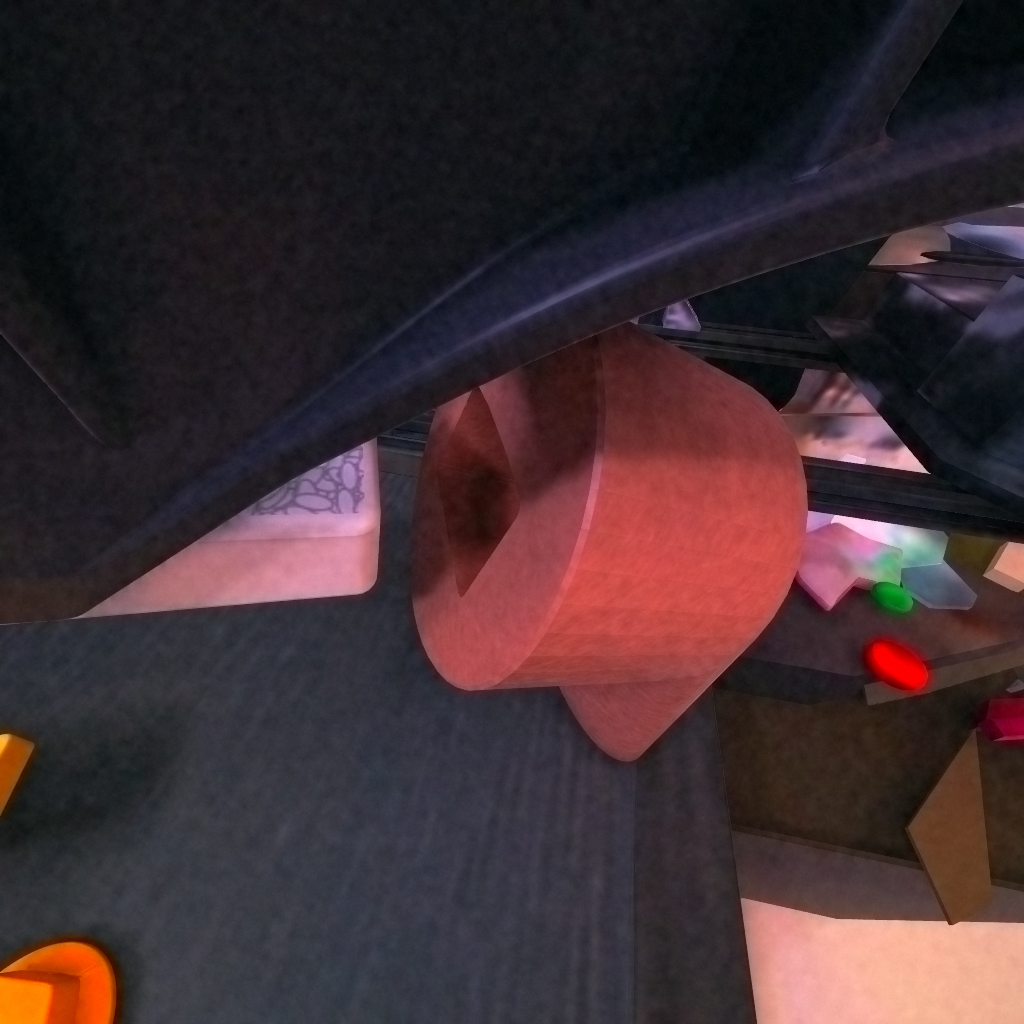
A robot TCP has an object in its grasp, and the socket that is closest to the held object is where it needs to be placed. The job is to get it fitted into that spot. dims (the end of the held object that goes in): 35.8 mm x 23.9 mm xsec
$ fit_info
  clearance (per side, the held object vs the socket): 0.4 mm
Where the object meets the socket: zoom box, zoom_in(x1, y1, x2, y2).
zoom_in(210, 290, 660, 740)
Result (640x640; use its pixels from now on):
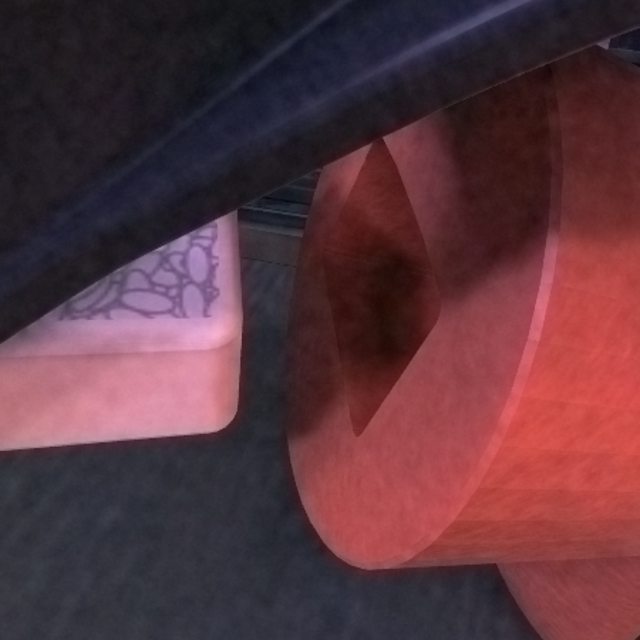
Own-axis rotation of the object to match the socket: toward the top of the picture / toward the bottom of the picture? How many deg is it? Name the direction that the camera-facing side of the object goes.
11.7° up
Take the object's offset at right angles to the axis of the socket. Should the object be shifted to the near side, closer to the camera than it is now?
Yes
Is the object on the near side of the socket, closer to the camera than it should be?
No
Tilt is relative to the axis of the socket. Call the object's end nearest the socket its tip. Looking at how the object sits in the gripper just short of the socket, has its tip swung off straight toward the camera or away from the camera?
Its tip has swung 7.3° toward the camera.
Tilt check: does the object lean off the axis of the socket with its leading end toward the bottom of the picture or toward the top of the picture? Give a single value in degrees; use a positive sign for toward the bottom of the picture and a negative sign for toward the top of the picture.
-11.8
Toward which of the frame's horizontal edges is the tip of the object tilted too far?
Toward the top edge
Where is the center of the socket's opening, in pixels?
[369, 273]
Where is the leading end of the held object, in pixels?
[235, 257]
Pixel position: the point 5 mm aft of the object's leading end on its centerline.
[190, 257]
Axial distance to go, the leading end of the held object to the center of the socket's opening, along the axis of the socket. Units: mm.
16.9 mm
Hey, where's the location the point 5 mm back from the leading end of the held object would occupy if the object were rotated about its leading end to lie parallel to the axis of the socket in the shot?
[191, 248]
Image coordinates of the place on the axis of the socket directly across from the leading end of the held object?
[239, 245]
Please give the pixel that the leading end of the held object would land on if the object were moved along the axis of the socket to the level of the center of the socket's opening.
[364, 284]
